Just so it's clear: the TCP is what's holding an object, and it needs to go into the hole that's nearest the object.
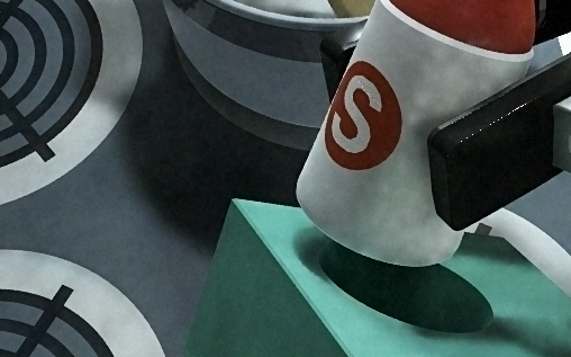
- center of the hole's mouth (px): (406,283)
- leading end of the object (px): (374,221)
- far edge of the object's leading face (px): (388,190)
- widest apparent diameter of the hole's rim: 186 px
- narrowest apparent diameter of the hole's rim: 68 px
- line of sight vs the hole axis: 68.5°
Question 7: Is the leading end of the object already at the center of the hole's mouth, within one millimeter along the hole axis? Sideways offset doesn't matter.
no
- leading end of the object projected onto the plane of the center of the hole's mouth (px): (359,261)
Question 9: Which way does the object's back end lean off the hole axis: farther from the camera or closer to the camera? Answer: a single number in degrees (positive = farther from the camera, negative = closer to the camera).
-6.3
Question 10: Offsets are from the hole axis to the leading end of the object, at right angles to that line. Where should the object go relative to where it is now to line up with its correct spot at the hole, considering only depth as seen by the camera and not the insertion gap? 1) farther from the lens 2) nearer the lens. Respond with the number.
2
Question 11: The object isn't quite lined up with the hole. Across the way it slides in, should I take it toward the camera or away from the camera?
toward
